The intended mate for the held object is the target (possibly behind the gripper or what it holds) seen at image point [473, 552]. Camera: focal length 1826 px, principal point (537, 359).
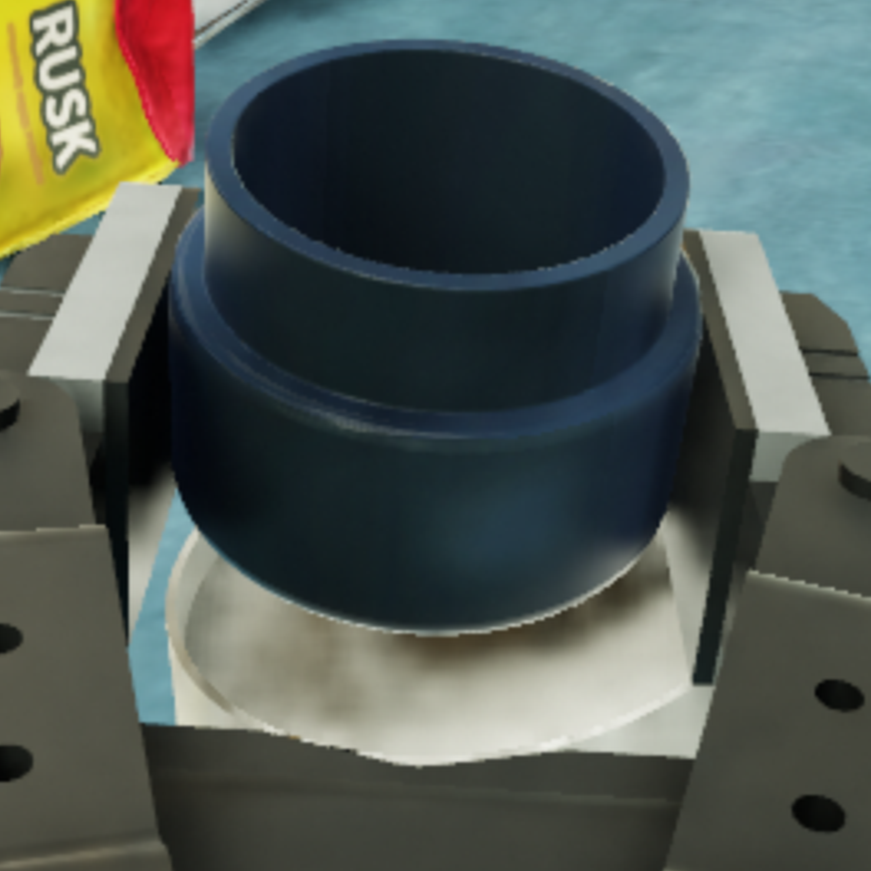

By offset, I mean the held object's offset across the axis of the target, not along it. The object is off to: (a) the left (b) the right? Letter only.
a
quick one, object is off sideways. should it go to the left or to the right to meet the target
to the right
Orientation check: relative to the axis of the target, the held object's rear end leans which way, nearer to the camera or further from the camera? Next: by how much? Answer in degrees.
nearer, 9°
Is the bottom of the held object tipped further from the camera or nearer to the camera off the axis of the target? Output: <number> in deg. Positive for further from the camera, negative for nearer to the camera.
9
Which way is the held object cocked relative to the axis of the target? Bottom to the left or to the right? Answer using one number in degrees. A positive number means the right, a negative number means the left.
-10
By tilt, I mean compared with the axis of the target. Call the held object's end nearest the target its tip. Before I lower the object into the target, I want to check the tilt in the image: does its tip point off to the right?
No
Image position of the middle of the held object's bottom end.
(423, 468)
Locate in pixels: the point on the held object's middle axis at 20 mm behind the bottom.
(440, 272)
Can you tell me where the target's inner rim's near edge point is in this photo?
(505, 751)
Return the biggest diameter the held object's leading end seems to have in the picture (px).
492 px
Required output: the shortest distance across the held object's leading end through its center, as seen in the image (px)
318 px
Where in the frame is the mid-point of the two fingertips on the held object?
(434, 334)
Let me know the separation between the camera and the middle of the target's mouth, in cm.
15.9 cm
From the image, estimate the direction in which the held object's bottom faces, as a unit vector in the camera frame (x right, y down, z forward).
[-0.10, 0.80, 0.59]
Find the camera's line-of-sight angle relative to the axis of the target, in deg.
55°
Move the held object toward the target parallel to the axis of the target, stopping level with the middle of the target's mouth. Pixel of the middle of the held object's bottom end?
(436, 556)
